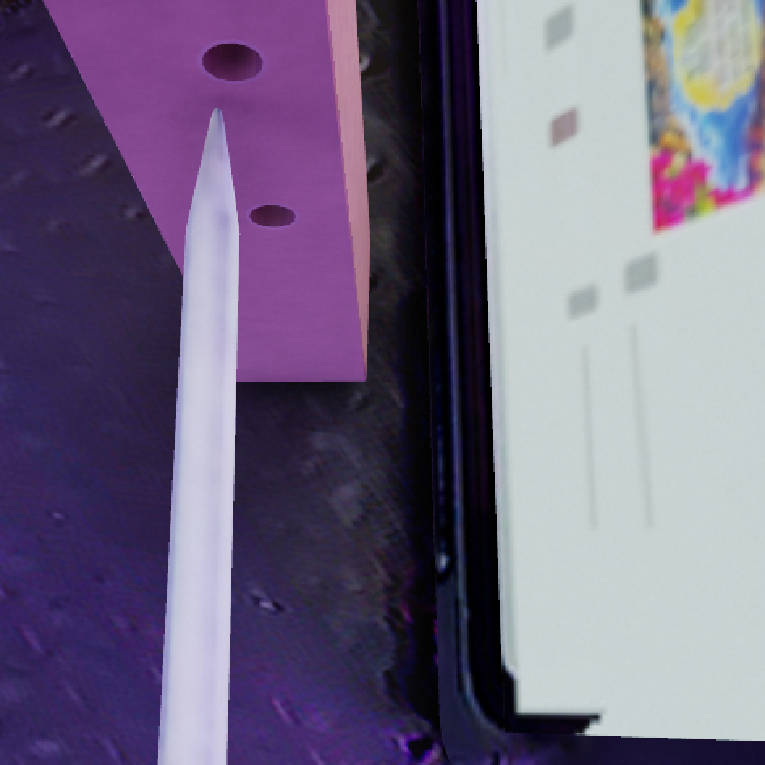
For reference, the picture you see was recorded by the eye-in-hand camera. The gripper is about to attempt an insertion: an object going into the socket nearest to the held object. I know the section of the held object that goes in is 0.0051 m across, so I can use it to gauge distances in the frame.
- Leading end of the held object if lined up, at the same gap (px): (231, 77)
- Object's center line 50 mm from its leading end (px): (204, 472)
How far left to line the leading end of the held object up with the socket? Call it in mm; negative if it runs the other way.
-2
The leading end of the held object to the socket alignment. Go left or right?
Right
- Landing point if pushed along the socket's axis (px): (218, 97)
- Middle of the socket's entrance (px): (232, 62)
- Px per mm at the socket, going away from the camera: 5.3
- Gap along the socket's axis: 2 mm
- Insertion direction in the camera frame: [0.04, -0.99, 0.12]
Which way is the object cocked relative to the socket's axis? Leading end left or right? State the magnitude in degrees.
Left, 1°
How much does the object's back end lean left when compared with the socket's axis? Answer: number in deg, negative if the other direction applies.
-1
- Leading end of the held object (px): (217, 111)
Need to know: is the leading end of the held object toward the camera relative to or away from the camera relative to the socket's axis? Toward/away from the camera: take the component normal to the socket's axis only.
Away
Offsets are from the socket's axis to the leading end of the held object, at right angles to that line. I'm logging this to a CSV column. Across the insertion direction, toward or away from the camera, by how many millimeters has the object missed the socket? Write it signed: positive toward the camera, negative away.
-7
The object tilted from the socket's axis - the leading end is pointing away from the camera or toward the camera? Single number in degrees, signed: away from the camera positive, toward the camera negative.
+15
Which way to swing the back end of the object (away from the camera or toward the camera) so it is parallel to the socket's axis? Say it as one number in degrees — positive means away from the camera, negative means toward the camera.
+15
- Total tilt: 15°
